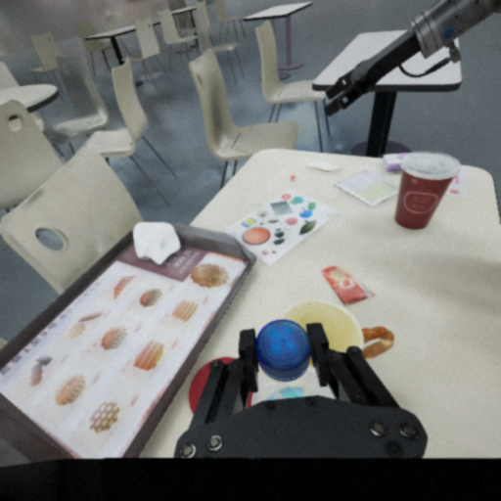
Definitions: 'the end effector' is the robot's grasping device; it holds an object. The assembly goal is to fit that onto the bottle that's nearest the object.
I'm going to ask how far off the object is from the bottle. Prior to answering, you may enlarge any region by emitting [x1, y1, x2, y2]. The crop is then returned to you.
[220, 310, 330, 420]
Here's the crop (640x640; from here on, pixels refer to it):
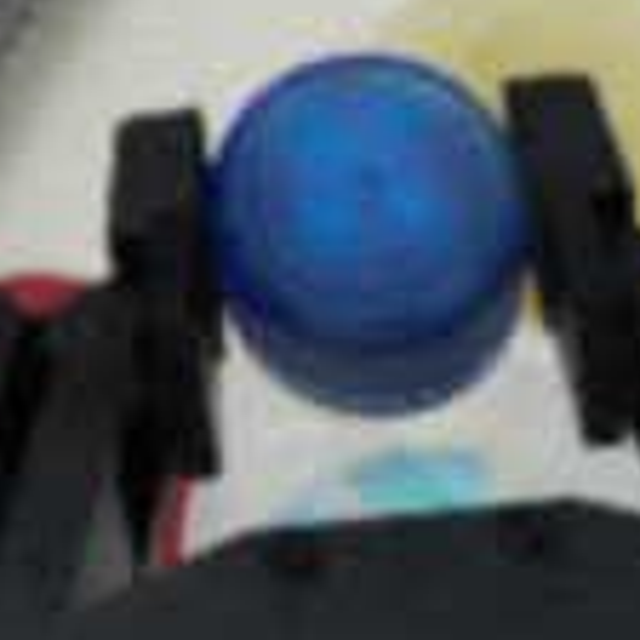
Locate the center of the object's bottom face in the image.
(371, 265)
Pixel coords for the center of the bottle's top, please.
(432, 421)
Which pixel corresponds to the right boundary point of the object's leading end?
(525, 263)
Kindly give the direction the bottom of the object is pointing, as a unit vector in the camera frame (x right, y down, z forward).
[0.12, 0.71, 0.70]
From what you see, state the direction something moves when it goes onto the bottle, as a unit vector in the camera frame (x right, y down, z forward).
[0.11, 0.72, 0.69]
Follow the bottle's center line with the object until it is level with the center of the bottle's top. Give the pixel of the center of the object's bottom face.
(379, 362)
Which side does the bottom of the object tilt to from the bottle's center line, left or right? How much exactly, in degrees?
0°
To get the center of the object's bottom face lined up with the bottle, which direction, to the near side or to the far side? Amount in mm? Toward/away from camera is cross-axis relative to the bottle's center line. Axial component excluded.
near side, 6.6 mm
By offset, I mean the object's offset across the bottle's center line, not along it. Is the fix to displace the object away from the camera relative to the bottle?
No
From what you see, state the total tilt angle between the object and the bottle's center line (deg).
1°
